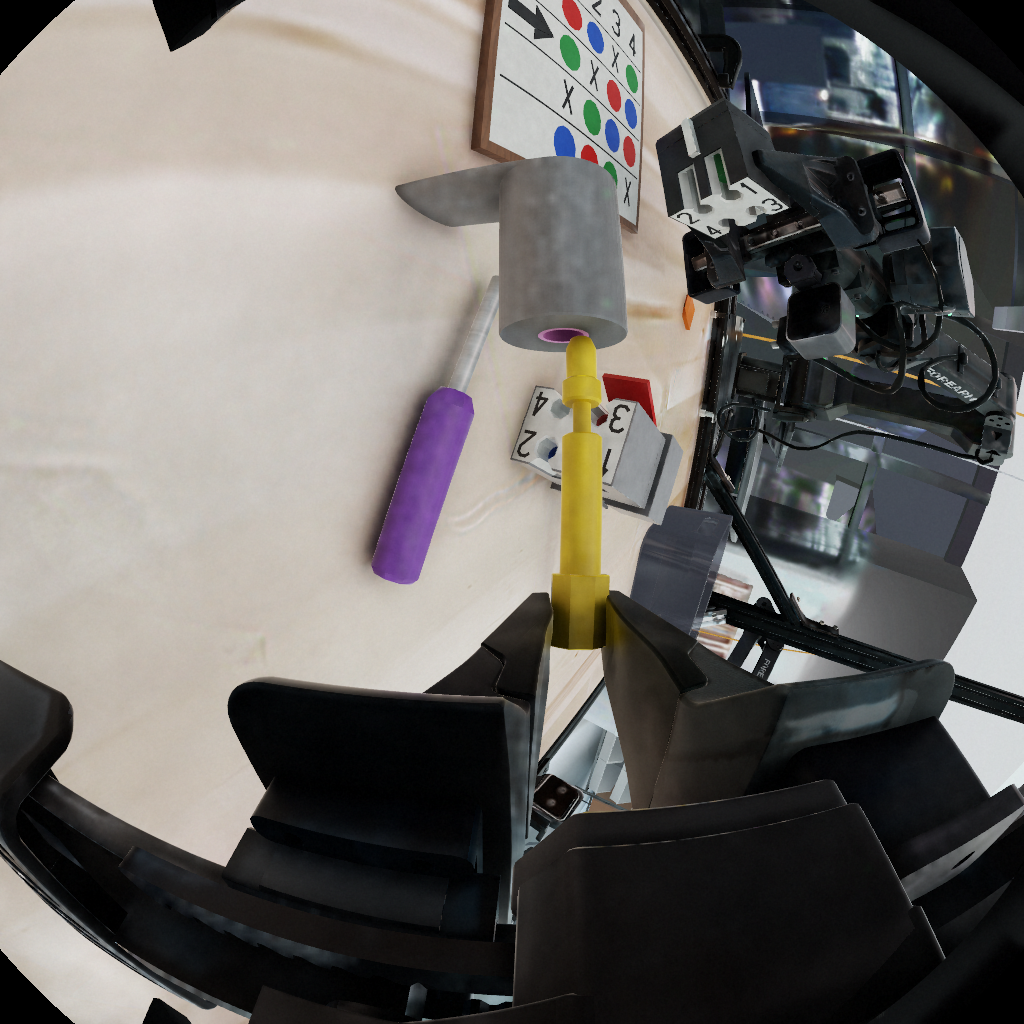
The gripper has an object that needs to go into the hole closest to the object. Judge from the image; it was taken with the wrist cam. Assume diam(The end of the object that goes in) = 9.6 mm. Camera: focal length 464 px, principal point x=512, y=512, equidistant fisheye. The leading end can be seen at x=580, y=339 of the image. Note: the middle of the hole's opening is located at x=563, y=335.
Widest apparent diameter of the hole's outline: 41 px
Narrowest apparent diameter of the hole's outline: 12 px
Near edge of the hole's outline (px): x=562, y=329
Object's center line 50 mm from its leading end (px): x=581, y=539
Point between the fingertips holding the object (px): x=574, y=616
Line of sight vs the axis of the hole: 73°
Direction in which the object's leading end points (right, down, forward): [0.03, -1.00, 0.08]
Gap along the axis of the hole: 2.1 mm
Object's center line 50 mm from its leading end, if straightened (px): x=582, y=538
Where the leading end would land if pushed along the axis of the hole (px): x=580, y=331
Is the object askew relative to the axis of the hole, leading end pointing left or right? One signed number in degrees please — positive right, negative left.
1
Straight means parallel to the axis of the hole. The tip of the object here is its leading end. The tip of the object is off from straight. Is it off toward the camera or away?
away
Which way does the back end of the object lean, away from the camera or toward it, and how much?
Toward the camera, 9 degrees.
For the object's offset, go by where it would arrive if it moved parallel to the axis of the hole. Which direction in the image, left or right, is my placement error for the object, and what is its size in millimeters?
Right, 4.4 mm
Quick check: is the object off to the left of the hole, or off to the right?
It's off to the right.
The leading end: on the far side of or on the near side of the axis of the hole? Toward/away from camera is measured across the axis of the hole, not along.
Near side
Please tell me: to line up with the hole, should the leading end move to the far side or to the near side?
Far side
